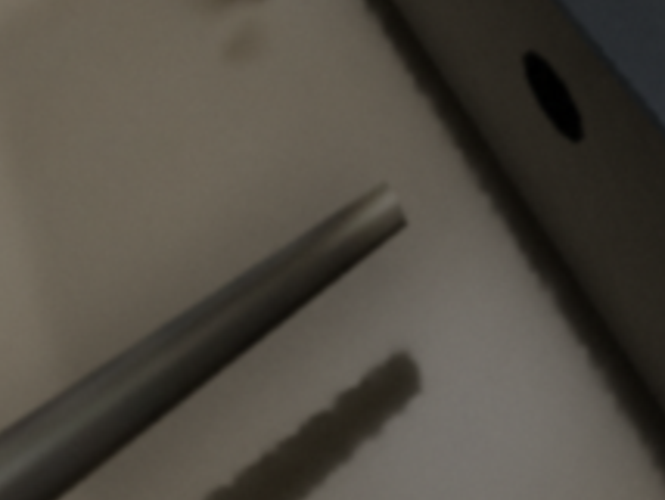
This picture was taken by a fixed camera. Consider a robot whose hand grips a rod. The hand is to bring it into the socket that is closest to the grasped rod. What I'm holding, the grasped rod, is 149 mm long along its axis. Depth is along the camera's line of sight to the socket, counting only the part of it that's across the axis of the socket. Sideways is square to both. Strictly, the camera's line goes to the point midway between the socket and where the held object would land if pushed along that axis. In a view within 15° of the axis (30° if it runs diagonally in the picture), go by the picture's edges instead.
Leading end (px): (395, 203)
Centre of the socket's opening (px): (552, 96)
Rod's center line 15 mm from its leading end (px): (208, 337)
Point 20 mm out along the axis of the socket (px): (343, 250)
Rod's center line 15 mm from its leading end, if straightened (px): (209, 339)
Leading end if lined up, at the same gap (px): (401, 207)
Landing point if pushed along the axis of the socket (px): (542, 94)
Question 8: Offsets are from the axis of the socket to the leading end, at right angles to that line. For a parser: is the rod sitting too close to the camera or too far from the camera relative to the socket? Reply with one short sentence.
It is too far from the camera.
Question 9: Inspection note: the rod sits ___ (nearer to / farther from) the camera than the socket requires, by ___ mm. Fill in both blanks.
Farther from, 2 mm
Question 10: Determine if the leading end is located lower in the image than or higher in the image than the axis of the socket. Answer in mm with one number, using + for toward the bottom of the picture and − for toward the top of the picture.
-1
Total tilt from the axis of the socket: 1 degree
